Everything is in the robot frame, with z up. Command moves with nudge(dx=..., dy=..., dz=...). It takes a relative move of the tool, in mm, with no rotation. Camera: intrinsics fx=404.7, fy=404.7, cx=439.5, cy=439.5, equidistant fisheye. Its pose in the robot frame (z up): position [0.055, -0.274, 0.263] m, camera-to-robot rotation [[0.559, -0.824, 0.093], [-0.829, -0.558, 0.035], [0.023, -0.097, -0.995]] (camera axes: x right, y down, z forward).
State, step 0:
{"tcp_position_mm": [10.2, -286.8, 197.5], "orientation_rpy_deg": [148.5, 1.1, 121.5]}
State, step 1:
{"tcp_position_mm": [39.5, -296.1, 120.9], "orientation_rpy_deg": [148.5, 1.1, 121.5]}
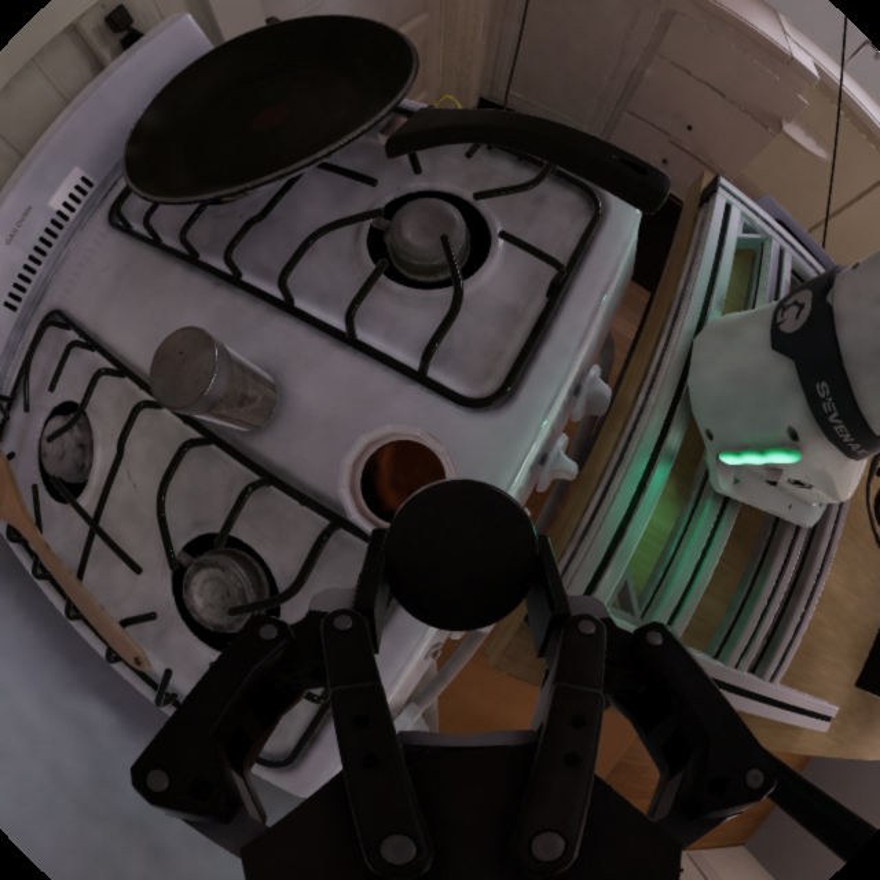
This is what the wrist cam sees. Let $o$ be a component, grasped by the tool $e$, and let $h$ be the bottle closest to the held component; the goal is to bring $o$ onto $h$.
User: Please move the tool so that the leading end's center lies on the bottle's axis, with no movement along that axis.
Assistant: nudge(dx=6.5, dy=31.0, dz=0.0)
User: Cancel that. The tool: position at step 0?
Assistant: [10.2, -286.8, 197.5]
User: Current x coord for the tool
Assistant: 39.5 mm
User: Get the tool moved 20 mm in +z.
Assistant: nudge(dx=0.0, dy=0.0, dz=20.0)
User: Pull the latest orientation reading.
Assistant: [148.5, 1.1, 121.5]
